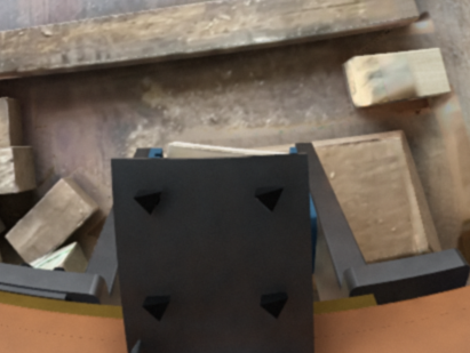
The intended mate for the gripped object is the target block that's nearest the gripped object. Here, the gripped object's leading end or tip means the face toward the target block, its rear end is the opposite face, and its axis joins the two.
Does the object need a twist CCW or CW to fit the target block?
It needs an 11° twist CCW.
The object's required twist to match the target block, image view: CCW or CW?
CCW
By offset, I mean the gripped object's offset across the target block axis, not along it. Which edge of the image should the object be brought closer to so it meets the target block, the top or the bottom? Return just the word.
bottom
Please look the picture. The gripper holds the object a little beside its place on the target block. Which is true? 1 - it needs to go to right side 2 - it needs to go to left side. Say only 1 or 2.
1
